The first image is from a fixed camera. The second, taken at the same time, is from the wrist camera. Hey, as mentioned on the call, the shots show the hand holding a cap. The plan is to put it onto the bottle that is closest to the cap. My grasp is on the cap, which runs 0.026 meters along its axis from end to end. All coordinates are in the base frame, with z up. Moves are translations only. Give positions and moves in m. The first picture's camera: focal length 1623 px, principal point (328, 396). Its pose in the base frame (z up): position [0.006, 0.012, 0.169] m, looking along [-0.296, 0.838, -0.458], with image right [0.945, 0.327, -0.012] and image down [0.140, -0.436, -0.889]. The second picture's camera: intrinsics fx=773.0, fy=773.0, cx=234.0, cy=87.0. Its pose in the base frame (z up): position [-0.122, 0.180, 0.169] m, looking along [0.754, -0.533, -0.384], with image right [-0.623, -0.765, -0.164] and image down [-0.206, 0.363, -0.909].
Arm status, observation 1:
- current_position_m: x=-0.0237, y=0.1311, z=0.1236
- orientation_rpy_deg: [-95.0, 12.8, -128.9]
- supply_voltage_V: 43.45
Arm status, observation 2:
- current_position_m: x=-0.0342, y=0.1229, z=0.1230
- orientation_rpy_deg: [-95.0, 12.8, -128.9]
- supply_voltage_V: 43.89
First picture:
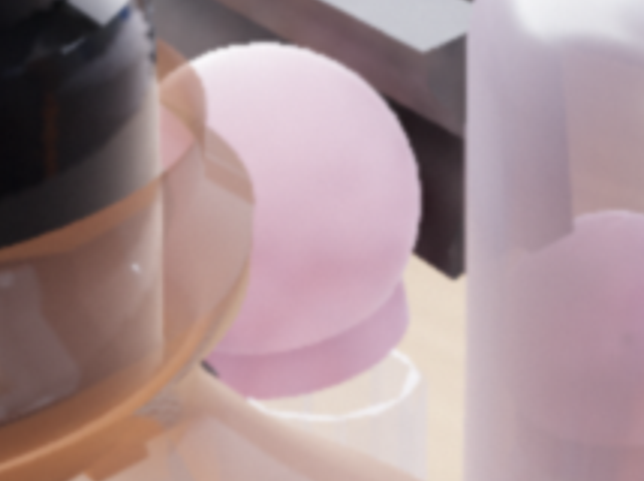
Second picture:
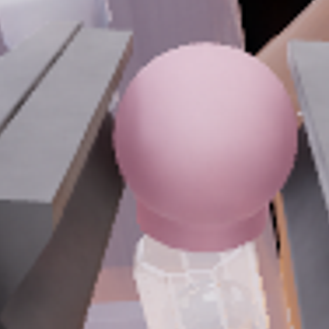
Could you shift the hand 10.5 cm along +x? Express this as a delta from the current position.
x=0.1050, y=0.0000, z=0.0000
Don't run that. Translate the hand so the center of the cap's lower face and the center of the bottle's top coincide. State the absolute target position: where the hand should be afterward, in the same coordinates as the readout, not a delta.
x=-0.0329, y=0.1246, z=0.1187
